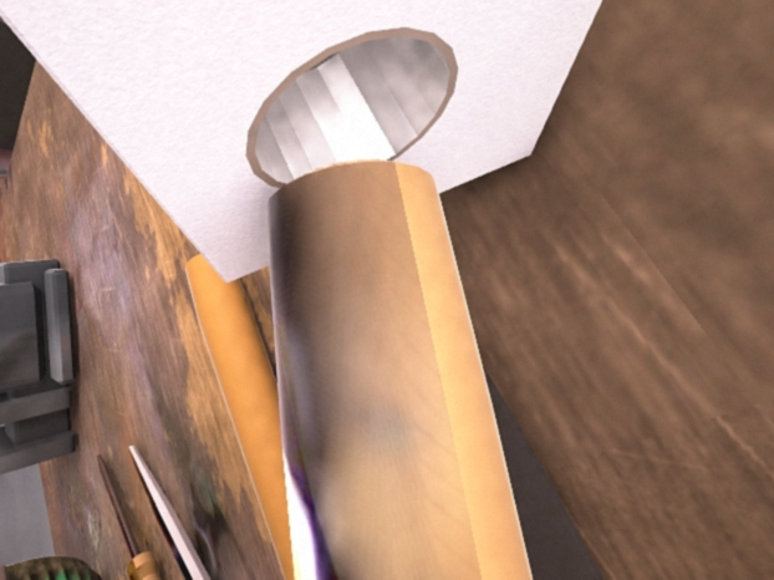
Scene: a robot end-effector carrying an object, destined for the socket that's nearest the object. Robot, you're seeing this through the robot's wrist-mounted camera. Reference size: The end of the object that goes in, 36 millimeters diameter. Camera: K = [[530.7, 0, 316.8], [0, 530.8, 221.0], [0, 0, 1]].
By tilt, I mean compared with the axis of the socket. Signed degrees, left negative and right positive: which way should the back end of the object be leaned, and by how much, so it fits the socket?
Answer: +16°
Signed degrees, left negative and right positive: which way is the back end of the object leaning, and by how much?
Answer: -16°
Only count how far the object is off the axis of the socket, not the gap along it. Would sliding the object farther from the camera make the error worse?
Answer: Yes
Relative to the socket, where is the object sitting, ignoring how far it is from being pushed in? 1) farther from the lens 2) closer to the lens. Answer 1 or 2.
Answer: 1
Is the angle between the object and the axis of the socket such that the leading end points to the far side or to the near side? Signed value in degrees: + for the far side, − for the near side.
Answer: -1
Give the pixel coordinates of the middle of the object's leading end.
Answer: [348, 189]
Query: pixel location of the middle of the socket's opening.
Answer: [354, 122]
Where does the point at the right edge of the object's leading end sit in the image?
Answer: [421, 171]
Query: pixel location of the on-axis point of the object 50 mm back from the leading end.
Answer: [390, 450]
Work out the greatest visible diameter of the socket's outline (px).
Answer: 213 px
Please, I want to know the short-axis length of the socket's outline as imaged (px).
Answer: 118 px
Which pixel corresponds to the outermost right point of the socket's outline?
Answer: [449, 70]
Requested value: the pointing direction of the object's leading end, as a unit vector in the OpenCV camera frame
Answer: [-0.12, -0.92, 0.36]
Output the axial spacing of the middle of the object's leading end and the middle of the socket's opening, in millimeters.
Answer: 8.2 mm
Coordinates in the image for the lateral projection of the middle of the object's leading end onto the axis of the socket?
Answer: [371, 153]
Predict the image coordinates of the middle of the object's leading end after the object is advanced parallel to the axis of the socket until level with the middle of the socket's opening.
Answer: [333, 158]
